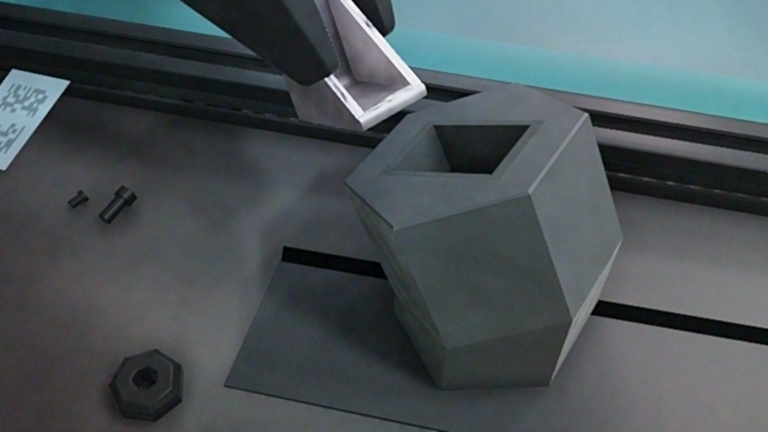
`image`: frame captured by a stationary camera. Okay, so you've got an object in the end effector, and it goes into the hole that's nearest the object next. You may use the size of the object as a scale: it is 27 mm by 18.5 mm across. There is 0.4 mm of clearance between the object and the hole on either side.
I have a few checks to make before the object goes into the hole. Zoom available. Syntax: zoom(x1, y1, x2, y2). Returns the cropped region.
zoom(170, 0, 600, 430)
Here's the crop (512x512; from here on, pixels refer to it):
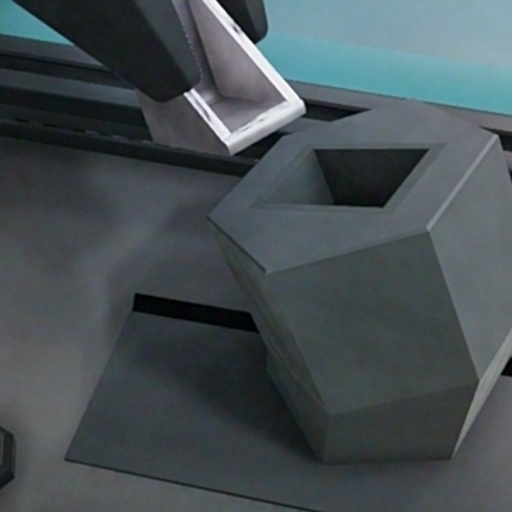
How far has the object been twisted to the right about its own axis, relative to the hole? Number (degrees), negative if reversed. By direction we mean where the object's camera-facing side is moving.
-15
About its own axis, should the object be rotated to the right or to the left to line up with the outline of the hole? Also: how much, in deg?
right, 15°
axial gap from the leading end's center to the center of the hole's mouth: 0.016 m
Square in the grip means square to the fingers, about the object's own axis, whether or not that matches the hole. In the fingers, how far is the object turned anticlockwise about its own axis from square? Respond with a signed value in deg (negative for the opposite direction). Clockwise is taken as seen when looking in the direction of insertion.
-17
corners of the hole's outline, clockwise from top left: [313, 148], [430, 148], [383, 208], [263, 203]
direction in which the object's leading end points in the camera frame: [0.29, 0.86, 0.42]
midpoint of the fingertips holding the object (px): [217, 68]
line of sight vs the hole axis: 62°
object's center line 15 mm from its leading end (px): [203, 56]
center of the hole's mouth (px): [345, 176]
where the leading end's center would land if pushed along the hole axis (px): [256, 195]
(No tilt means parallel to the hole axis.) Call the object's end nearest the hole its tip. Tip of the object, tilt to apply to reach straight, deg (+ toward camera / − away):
-6°
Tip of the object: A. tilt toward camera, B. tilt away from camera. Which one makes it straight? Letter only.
B
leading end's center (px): [228, 129]
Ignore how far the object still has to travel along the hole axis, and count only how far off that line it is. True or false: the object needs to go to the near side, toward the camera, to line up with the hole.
True
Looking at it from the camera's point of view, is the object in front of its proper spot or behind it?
behind
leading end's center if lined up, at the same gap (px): [319, 107]
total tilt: 7°
